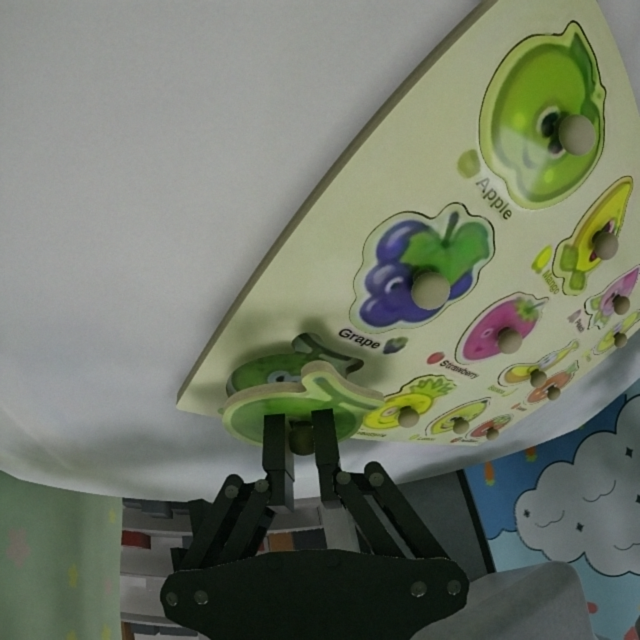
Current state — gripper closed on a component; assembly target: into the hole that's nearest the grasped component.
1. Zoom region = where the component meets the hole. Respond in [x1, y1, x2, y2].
[200, 240, 490, 530]
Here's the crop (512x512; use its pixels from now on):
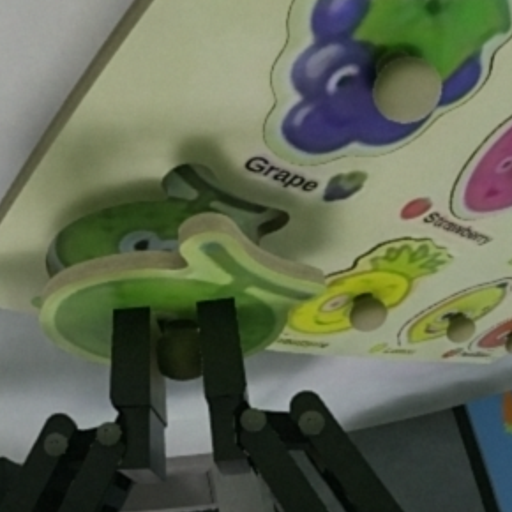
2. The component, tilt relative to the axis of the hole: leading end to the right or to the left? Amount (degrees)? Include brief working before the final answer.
Leading end at (178, 301)
10 mm back along its center line: (181, 345)
If it were straight, that would be at (185, 345)
The difference has a component of 4.4 px to the left
At about 5.02 px/mm, that's 4.4 / 5.02 = 0.9 mm
Its tail end leans asin(0.9 / 10) = 5° that way, so its leading end points to the right
=> Right, 5 degrees
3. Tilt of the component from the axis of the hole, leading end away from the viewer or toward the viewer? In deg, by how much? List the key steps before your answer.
If it were straight, the component would be seen about 63° from end-on
It's seen about 63° from end-on
Its tail end leans 63 - 63 = 0°
=> 0 degrees
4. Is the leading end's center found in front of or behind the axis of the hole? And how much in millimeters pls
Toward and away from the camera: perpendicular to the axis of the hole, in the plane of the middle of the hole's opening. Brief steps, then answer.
Leading end at (178, 301), hole at (167, 252)
Gap along the axis ≈ 19.9 mm
Pushed straight in, it lands at (167, 224)
Its miss has a component of 27.2 px toward the viewer
Scale that way ≈ 2.3 px/mm
Offset = 27.2 / 2.3 = 11.8 mm
=> In front, 11.8 mm
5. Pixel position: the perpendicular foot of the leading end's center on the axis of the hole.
(177, 325)
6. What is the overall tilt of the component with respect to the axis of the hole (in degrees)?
5 degrees
